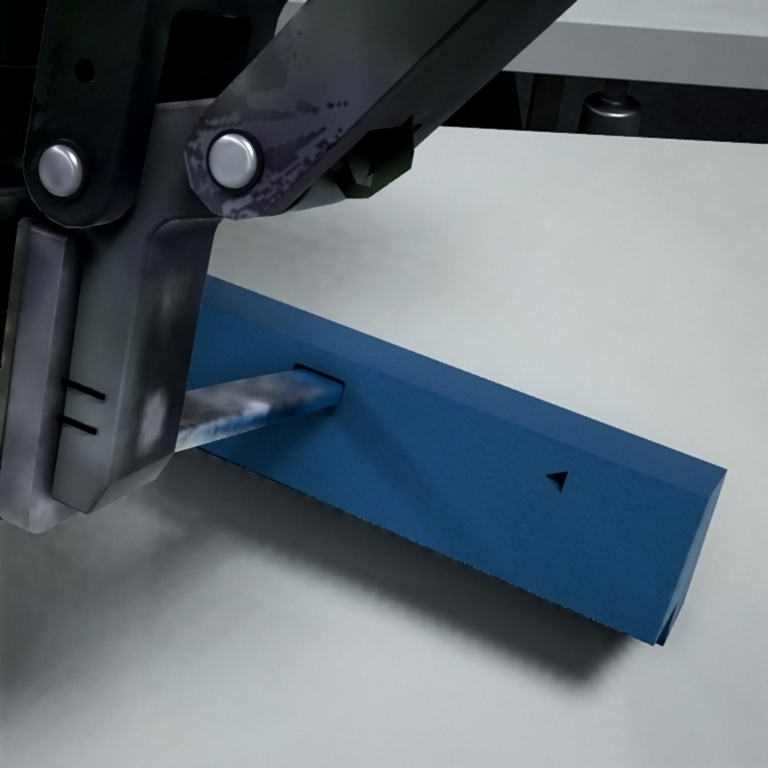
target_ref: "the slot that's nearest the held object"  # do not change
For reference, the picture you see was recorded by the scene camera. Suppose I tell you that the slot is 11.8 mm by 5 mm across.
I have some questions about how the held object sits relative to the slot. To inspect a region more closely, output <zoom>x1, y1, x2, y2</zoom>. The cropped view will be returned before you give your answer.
<zoom>230, 300, 420, 490</zoom>
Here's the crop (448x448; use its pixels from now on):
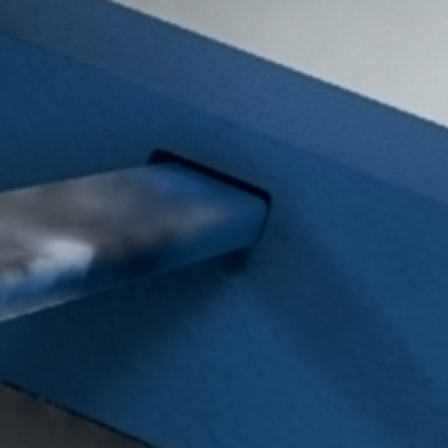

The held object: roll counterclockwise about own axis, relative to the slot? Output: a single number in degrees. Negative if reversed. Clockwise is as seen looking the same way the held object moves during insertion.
-1

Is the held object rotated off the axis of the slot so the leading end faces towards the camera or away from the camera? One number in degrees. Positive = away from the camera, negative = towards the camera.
-1

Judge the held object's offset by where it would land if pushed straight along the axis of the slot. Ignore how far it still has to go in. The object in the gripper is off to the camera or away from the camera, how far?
To the camera, 2 mm.

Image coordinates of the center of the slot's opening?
(204, 197)

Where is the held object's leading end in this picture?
(214, 201)

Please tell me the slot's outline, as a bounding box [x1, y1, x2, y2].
[136, 145, 274, 249]

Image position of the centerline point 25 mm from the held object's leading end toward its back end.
(65, 241)

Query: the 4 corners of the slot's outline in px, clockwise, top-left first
(151, 145), (274, 193), (258, 249), (136, 200)

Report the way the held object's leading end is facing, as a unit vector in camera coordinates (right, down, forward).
[0.39, -0.12, 0.91]

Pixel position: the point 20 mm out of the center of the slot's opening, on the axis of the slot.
(89, 224)

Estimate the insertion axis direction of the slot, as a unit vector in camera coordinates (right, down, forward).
[0.38, -0.10, 0.92]

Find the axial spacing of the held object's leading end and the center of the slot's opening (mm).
2 mm

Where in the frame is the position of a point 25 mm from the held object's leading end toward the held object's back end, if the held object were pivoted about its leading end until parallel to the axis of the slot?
(67, 236)

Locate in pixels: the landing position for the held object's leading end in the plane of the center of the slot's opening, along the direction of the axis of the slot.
(223, 199)
